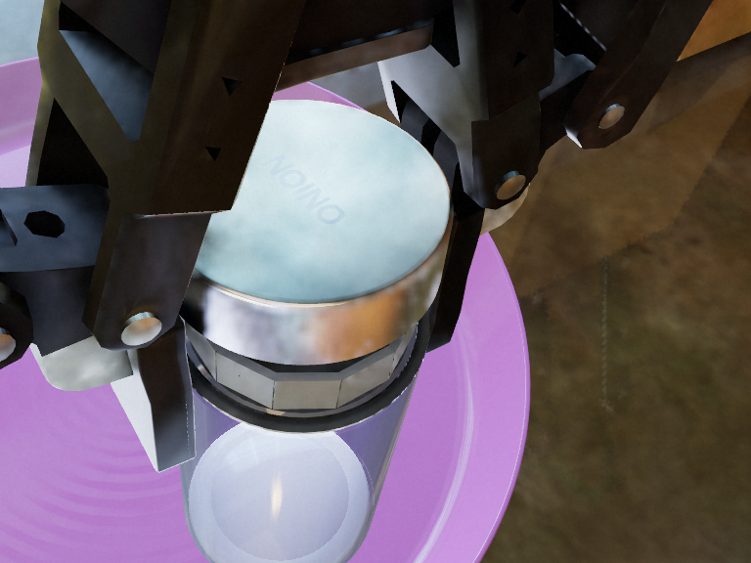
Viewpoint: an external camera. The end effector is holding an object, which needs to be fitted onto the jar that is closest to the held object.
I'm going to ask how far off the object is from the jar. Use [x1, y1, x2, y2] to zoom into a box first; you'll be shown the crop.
[50, 40, 500, 490]
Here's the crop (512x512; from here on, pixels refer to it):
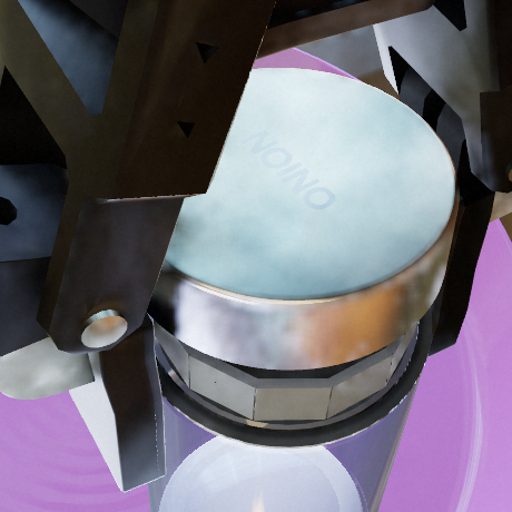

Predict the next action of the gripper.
Tilt the object's back end 2 degrees right and 7 degrees toward the camera, pivoting on its leading end. Shift the object 0.8 mm right and 1.3 mm toward the camera. Then guide it straight on.
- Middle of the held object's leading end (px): (286, 241)
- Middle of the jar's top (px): (289, 271)
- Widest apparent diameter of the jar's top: 271 px
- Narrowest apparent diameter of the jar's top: 221 px
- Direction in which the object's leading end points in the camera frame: [-0.09, 0.66, 0.74]
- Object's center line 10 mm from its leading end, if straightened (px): (291, 194)
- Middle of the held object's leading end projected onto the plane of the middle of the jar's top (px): (284, 262)
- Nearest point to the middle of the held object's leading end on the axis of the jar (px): (291, 249)
